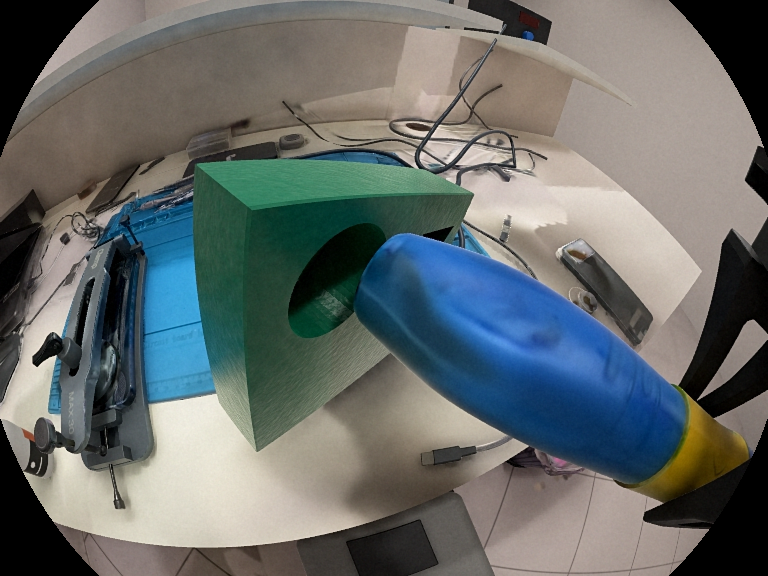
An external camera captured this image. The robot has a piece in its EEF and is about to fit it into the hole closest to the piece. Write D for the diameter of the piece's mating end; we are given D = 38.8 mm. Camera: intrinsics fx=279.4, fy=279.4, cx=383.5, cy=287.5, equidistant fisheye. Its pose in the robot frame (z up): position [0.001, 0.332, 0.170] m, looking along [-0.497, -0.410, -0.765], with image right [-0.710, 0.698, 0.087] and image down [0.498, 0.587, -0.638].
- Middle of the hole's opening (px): [342, 284]
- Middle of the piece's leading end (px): [380, 274]
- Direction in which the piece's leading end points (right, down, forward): [-0.81, -0.49, 0.32]
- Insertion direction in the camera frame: [-0.76, -0.54, 0.37]
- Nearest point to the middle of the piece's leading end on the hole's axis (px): [356, 295]
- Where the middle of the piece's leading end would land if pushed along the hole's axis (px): [366, 265]
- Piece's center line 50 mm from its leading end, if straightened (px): [521, 374]
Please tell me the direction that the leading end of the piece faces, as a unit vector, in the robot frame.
[0.18, -0.98, -0.01]
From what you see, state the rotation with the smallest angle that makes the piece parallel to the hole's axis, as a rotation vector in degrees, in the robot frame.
[0, 0, -5]
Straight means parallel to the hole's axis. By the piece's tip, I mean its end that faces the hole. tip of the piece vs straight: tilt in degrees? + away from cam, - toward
-3°
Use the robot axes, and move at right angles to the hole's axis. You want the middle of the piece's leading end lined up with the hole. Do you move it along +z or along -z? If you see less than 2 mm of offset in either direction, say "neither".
neither
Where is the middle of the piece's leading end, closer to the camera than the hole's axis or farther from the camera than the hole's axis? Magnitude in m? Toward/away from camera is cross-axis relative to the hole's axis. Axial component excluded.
Farther, 0.005 m
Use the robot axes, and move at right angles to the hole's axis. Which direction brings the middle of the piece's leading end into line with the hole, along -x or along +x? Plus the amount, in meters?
+x, 0.010 m
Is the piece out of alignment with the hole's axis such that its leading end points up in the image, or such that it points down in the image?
Down
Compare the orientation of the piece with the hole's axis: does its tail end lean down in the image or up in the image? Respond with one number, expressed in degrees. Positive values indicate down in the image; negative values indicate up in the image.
-4
